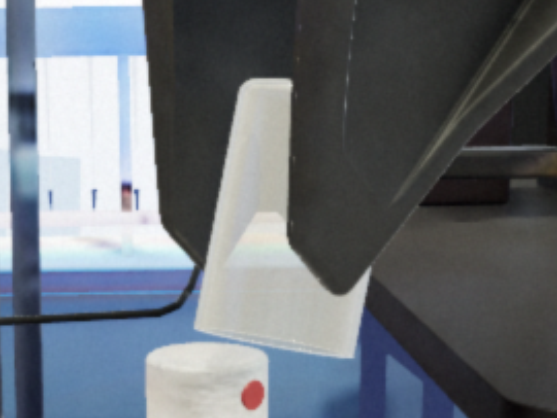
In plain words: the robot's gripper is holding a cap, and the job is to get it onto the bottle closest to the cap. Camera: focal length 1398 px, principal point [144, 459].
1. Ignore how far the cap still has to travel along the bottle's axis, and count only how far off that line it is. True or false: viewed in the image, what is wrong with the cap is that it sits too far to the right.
True
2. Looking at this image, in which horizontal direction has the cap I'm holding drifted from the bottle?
To the right.
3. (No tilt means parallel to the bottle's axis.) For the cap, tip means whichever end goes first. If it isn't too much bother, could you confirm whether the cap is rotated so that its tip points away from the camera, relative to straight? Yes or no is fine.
No
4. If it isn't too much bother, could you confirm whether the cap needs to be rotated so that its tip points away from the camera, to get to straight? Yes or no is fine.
Yes
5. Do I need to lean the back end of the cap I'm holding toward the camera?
Yes.
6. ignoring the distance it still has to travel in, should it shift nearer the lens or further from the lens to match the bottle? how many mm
further from the lens, 6 mm
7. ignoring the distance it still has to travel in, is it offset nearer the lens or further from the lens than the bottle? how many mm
nearer the lens, 6 mm
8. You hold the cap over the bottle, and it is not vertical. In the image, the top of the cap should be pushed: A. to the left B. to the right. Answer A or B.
A
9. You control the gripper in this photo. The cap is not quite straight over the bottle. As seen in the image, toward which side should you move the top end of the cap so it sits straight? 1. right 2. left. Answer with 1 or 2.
2
